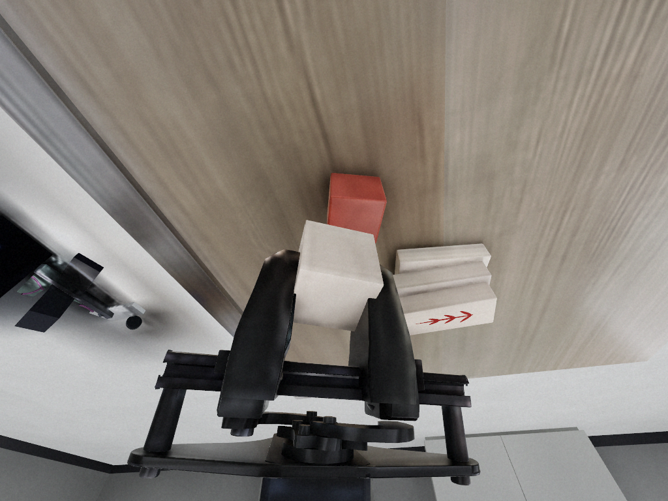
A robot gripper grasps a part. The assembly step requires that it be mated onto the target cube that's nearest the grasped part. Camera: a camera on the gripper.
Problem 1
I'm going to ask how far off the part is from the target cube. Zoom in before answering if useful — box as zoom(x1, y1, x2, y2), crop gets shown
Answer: zoom(230, 160, 410, 340)
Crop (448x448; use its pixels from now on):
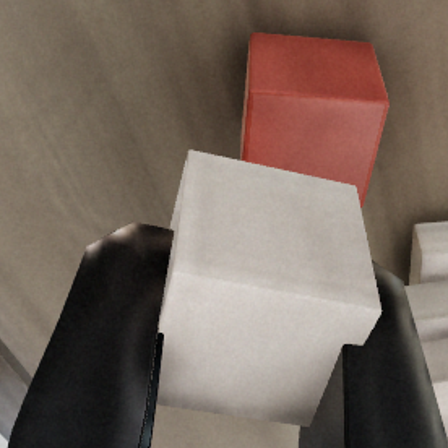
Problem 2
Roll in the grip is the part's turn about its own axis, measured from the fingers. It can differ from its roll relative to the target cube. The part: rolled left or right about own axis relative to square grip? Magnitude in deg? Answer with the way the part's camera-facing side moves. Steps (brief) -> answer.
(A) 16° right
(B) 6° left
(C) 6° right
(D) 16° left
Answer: Across its leading end, its midline runs from (172, 215) to (328, 246)
Square in the fingers, that would run from (171, 221) to (331, 240)
So it's rolled about 6° right
Answer: C
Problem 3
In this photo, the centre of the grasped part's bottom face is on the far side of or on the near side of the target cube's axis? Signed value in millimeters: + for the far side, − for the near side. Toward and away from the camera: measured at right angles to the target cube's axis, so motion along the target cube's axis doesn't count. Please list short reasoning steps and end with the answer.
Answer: Leading end at (252, 231), target cube at (310, 154)
Gap along the axis ≈ 30.0 mm
Pushed straight on, it lands at (253, 137)
Its miss has a component of 20.6 px to the near side
Scale that way ≈ 3.91 px/mm
Offset = 20.6 / 3.91 = 5.3 mm
Answer: -5.3
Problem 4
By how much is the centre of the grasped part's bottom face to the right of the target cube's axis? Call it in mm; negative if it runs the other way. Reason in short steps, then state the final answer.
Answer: Leading end at (252, 231), target cube at (310, 154)
Gap along the axis ≈ 30.0 mm
Pushed straight on, it lands at (253, 137)
Its miss has a component of 55.6 px left
Scale that way ≈ 4.69 px/mm
Offset = 55.6 / 4.69 = 11.9 mm
Answer: -11.9
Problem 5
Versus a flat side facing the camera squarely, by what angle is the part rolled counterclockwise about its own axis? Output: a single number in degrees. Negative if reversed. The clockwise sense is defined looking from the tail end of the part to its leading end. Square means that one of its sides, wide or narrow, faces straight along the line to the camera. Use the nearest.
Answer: -15
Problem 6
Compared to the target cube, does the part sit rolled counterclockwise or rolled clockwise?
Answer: clockwise
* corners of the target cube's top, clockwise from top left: (248, 90), (391, 102), (363, 210), (237, 201)
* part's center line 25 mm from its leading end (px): (252, 341)
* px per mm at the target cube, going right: 4.6
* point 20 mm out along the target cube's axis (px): (316, 214)
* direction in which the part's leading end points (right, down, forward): [-0.01, -0.64, 0.77]
